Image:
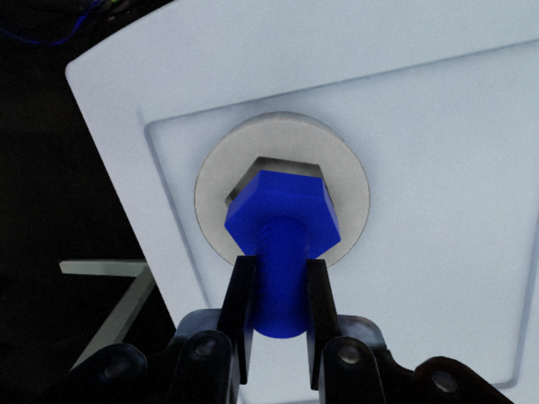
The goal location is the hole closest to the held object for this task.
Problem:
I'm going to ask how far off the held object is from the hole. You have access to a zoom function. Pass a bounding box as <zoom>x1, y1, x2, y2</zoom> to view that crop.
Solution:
<zoom>100, 104, 400, 404</zoom>
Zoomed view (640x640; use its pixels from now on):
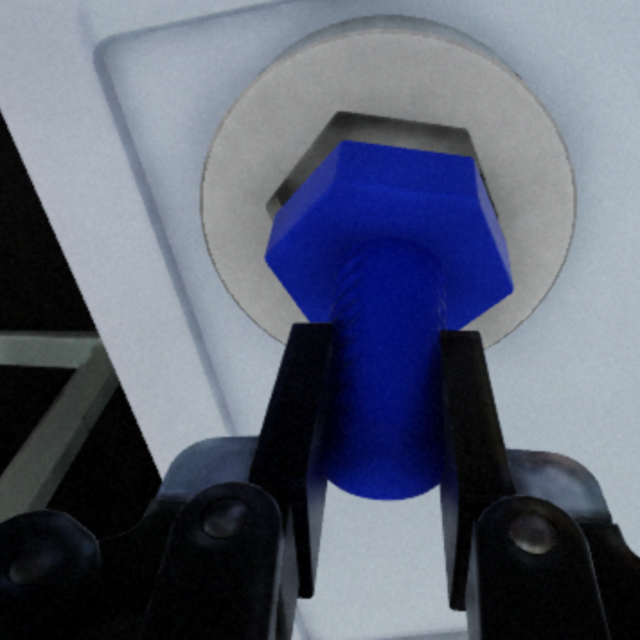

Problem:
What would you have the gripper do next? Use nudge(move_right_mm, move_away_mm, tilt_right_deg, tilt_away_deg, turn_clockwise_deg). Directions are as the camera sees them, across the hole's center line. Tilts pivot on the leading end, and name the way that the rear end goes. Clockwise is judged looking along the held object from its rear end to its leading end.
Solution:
nudge(-1.3, 2.7, 1, -17, 0)

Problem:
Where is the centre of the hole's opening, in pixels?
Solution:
(385, 222)

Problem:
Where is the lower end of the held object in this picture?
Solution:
(391, 229)

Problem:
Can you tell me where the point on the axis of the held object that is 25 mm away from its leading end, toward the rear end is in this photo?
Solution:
(387, 317)

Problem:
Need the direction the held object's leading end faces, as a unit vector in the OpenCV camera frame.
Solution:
[0.07, -0.65, 0.76]

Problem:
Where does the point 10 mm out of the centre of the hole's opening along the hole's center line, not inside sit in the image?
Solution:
(385, 241)

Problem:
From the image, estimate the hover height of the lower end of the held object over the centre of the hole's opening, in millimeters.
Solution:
10

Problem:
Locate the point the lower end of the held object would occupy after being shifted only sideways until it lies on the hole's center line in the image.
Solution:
(385, 240)

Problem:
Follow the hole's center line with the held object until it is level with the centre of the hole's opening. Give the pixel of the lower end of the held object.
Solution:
(391, 212)

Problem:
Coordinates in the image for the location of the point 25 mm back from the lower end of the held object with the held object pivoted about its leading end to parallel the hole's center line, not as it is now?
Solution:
(391, 287)
